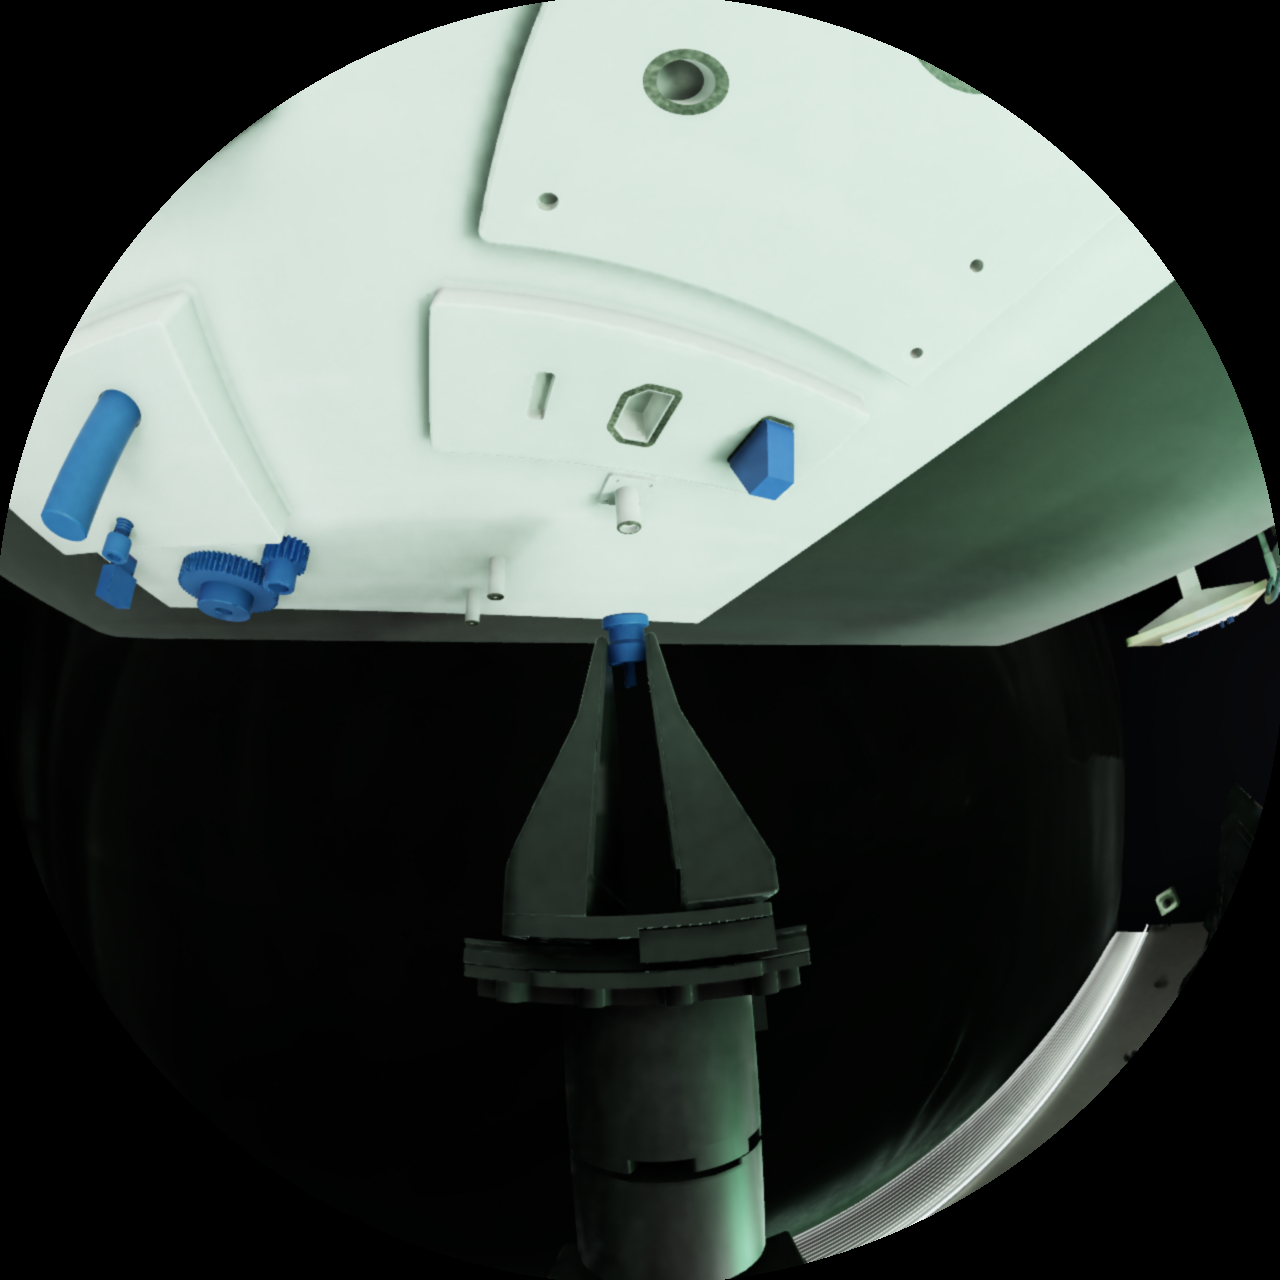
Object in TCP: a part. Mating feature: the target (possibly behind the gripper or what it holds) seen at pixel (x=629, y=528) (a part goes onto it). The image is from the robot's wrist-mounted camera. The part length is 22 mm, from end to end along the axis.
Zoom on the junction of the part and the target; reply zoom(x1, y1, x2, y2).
zoom(460, 460, 720, 720)
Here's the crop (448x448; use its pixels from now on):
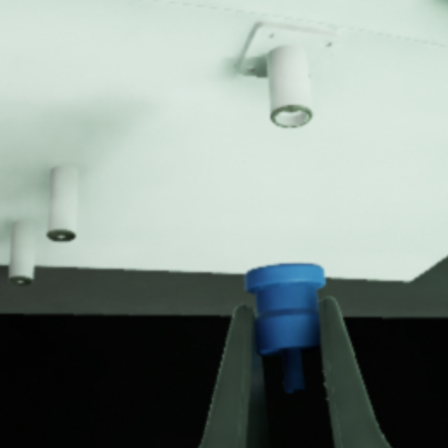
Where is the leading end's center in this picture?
(283, 270)
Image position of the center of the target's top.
(291, 118)
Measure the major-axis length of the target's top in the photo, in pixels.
43 px
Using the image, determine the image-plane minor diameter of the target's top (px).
21 px
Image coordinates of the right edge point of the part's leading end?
(324, 266)
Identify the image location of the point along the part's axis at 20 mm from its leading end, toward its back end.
(293, 380)
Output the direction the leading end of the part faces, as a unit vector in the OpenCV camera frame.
[-0.09, -0.99, 0.14]
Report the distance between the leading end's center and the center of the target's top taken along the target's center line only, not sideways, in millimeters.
31.7 mm
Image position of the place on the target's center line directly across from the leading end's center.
(303, 269)
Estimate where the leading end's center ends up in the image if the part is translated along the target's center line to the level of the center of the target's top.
(273, 118)
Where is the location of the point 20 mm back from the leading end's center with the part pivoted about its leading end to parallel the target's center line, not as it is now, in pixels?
(291, 378)
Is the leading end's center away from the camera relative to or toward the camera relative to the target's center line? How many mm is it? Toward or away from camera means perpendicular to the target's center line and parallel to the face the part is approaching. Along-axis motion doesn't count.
Toward, 0.3 mm
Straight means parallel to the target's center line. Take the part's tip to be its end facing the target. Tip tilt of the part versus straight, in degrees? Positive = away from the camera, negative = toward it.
-8°
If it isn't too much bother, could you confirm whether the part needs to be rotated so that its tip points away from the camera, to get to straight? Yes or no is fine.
Yes
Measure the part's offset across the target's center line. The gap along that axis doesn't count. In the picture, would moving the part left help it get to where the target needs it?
No
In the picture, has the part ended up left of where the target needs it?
Yes
